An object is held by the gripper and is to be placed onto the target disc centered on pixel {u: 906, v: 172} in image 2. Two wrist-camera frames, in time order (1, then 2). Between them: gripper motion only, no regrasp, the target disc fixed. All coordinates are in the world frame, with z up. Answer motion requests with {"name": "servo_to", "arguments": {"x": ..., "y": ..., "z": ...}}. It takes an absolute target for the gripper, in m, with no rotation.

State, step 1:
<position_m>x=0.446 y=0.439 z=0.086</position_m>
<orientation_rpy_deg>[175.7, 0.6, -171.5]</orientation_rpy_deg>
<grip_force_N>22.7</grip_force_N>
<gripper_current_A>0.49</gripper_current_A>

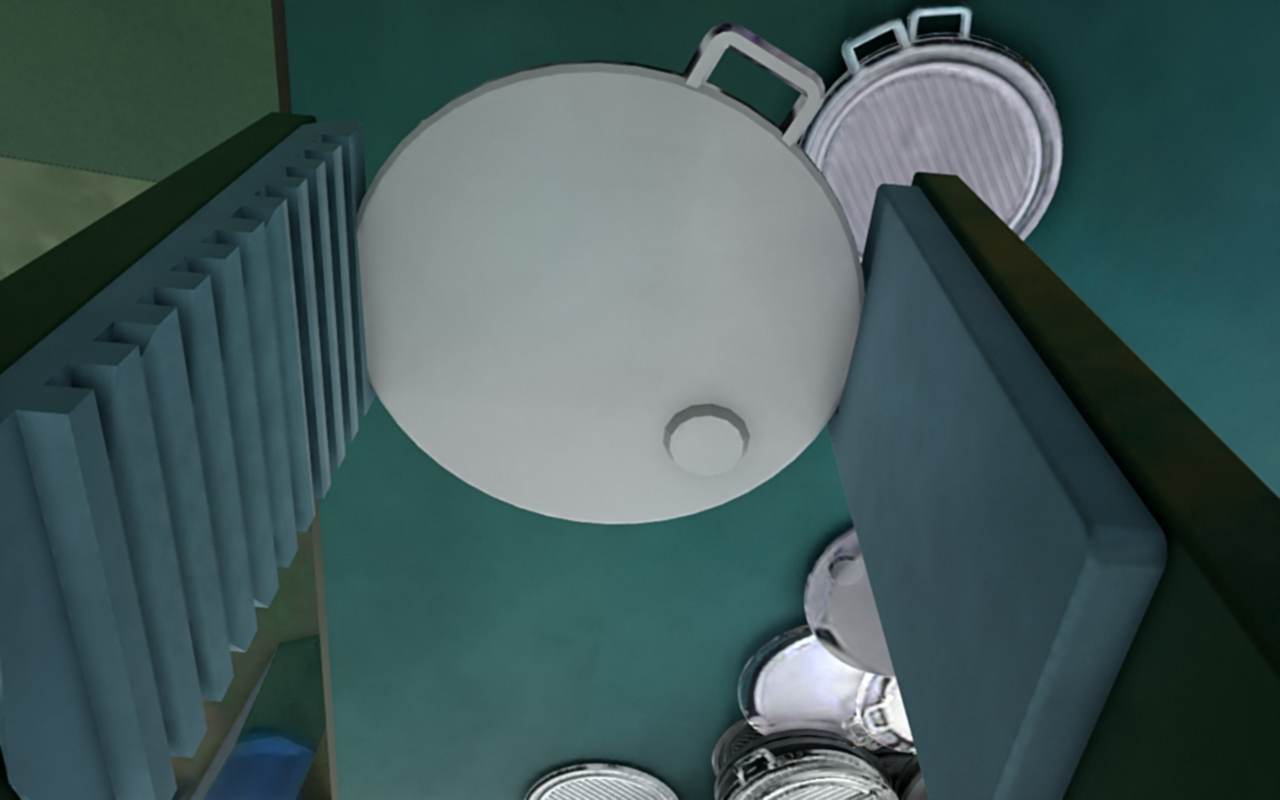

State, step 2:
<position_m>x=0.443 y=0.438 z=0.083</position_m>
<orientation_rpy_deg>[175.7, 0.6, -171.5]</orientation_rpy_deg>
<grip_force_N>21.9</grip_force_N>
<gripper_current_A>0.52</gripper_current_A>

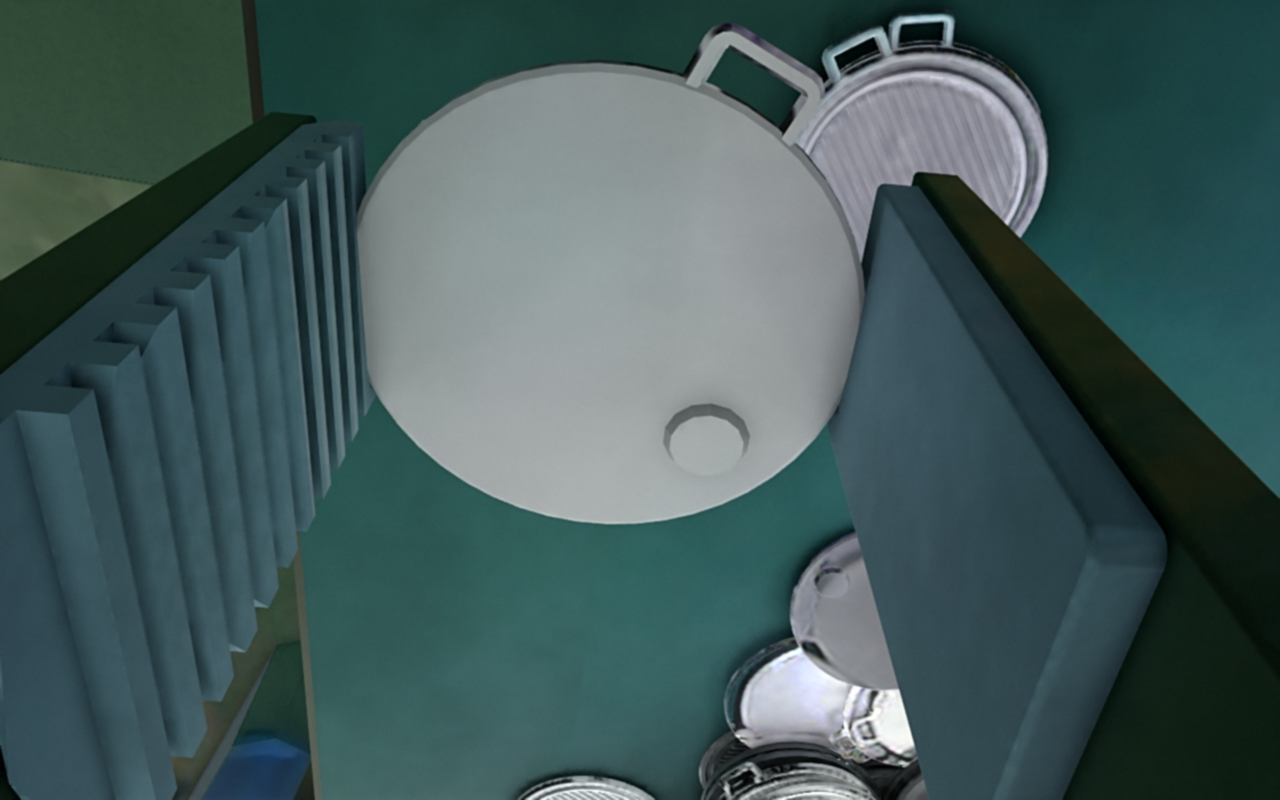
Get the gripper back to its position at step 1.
{"name": "servo_to", "arguments": {"x": 0.446, "y": 0.439, "z": 0.086}}
